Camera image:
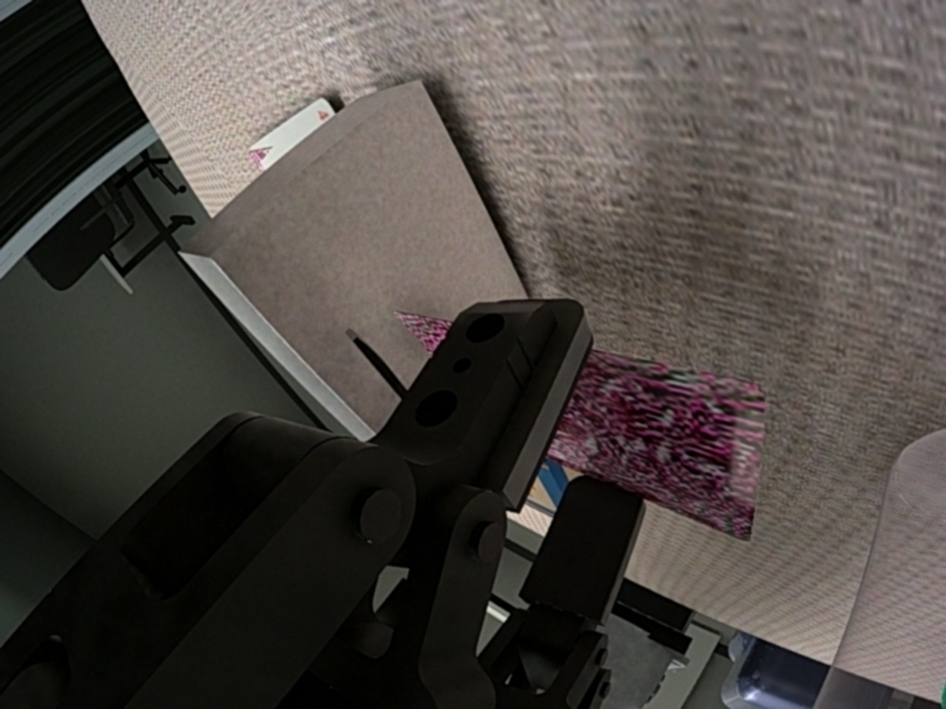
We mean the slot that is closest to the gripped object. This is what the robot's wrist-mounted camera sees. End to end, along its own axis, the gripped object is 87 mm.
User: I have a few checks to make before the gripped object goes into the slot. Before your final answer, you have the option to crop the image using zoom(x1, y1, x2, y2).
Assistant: zoom(376, 50, 946, 620)
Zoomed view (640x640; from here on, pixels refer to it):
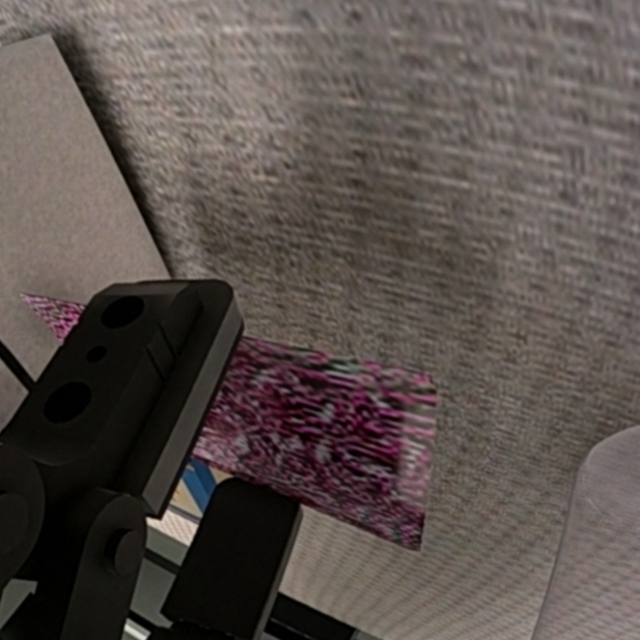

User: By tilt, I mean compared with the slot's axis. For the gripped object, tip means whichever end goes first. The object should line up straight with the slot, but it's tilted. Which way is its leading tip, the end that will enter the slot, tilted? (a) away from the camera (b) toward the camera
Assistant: a

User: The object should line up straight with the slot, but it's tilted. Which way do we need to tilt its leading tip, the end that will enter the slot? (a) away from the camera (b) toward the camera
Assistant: b

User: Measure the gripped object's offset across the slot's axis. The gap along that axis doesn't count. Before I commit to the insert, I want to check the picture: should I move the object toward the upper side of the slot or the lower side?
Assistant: Move it toward the lower side in the picture.

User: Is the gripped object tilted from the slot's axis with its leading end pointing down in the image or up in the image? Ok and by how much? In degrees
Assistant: 0°

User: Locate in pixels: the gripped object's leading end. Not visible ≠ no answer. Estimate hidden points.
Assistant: [79, 368]

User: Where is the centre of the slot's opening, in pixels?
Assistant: [38, 394]

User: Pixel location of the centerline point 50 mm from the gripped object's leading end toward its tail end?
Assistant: [248, 427]

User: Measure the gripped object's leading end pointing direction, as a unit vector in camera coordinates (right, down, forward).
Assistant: [-0.69, -0.20, 0.70]

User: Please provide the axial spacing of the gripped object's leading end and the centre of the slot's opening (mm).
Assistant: 11 mm

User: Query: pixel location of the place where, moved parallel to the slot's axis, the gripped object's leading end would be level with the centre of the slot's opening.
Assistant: [51, 358]

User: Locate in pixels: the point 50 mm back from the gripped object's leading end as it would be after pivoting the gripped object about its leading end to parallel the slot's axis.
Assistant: [255, 430]

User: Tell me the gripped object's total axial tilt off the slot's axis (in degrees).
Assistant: 4°
